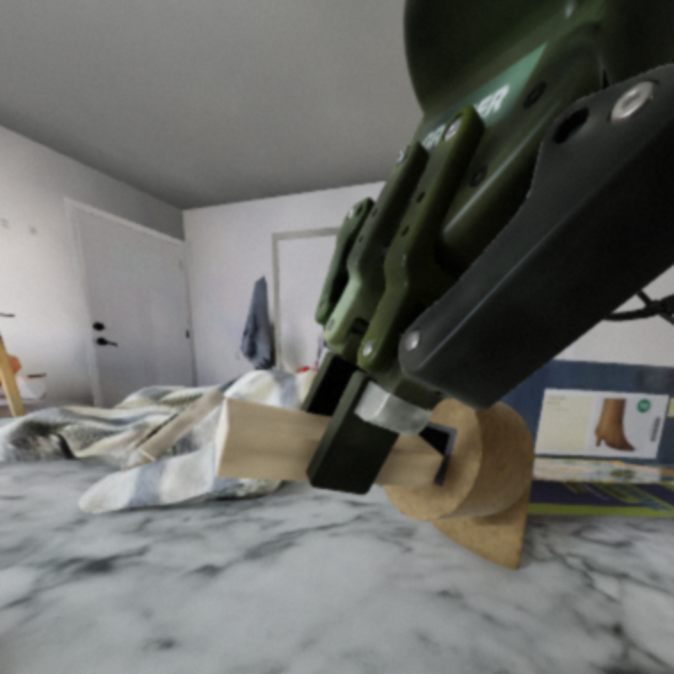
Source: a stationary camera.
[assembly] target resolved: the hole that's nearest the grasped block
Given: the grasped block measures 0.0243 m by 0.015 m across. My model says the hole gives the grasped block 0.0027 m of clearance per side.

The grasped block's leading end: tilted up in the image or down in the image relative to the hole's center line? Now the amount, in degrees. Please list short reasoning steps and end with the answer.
Leading end at x=422, y=458
50 mm back along its center line: x=311, y=444
If it were straight, that would be at x=318, y=446
The difference has a component of 0.7 px up in the image
At about 2.98 px/mm, that's 0.7 / 2.98 = 0.2 mm
Its back end leans asin(0.2 / 50) = 0° that way
=> 0°
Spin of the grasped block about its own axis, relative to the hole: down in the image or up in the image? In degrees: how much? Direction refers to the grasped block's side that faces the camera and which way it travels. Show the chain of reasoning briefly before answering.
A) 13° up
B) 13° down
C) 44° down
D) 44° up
Across its leading end, its midline runs from x=416, y=472 to x=428, y=443
Matched to the hole, that would run from x=418, y=474 to x=426, y=441
So it's rolled about 13° down in the image
=> B
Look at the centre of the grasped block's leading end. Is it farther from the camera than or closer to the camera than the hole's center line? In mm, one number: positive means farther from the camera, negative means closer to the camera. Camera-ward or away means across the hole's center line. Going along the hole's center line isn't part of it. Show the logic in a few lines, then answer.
Leading end at x=422, y=458, hole at x=420, y=447
Gap along the axis ≈ 3.3 mm
Pushed straight in, it lands at x=427, y=458
Its miss has a component of 8.4 px closer to the camera
Scale that way ≈ 1.58 px/mm
Offset = 8.4 / 1.58 = 5.3 mm
=> -5.3
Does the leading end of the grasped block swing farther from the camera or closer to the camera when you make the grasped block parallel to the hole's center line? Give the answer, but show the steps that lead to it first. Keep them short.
If it were straight, the grasped block would be seen about 44° from end-on
It's seen about 51° from end-on
Its back end leans 51 - 44 = 7° farther from the camera, so its leading end points closer to the camera
=> Farther
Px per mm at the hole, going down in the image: 2.1
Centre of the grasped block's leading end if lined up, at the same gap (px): x=415, y=446
